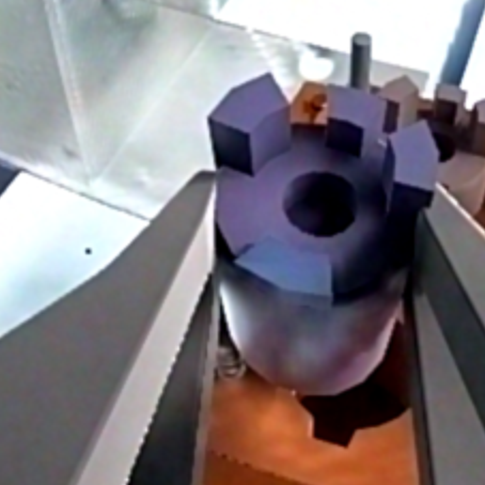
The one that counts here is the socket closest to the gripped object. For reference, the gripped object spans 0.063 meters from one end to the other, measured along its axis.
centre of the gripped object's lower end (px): (310, 324)
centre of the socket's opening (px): (353, 374)
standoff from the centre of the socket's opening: 20.9 mm
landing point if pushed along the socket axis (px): (310, 373)
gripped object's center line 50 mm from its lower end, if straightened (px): (311, 146)
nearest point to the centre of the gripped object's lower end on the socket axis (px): (358, 325)
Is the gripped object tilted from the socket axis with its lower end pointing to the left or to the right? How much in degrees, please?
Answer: left, 1°
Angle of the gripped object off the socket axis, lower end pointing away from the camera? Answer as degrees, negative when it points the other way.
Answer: +11
